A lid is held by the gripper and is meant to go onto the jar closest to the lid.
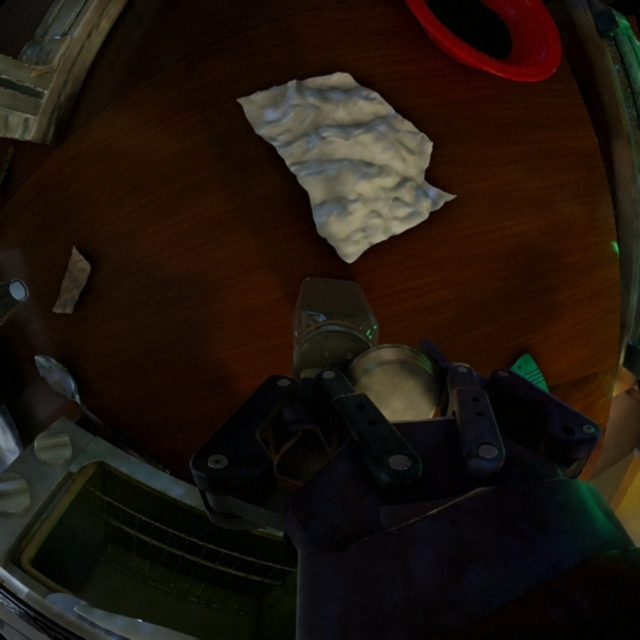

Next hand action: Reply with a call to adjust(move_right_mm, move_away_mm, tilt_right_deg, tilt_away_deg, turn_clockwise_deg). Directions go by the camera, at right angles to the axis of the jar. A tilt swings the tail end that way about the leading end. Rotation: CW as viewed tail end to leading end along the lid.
adjust(-21.8, -14.0, 2, -4, 0)
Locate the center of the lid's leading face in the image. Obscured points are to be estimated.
(389, 388)
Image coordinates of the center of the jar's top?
(336, 374)
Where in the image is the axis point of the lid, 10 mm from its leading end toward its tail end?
(394, 400)
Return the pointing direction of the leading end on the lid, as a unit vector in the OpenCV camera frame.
[0.00, -0.38, 0.93]
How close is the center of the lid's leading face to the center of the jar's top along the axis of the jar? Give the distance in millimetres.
2.5 mm
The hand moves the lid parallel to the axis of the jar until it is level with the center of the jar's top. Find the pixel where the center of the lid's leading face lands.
(388, 385)
